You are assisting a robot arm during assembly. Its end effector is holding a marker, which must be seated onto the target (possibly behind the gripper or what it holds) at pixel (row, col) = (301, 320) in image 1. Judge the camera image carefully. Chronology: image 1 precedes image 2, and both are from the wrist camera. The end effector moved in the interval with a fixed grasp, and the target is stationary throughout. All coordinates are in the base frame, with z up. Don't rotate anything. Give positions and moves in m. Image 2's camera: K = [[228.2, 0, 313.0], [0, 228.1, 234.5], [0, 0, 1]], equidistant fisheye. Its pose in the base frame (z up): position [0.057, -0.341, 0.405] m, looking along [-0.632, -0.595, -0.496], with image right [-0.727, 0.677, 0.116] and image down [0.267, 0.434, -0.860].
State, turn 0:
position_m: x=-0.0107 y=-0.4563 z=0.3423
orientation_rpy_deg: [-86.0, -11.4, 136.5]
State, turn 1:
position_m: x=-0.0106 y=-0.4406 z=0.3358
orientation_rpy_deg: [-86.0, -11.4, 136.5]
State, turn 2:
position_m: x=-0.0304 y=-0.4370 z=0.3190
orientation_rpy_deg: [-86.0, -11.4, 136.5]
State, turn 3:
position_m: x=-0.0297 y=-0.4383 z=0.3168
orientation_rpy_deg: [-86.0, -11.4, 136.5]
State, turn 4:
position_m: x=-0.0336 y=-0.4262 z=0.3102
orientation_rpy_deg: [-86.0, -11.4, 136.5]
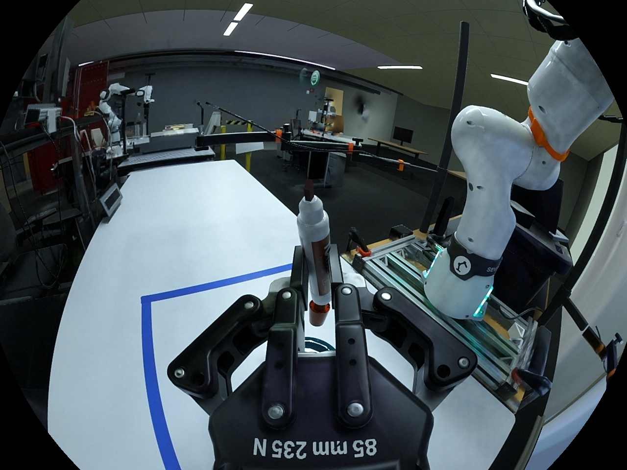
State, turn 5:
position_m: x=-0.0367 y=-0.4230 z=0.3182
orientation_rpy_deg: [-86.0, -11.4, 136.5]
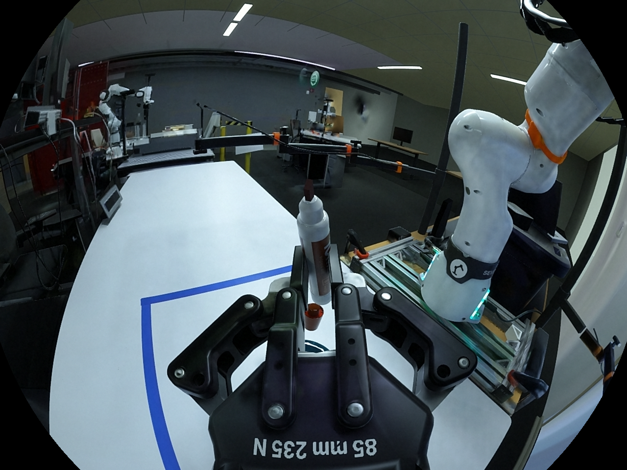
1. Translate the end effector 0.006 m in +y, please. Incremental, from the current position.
x=0.0000 y=0.0060 z=0.0000
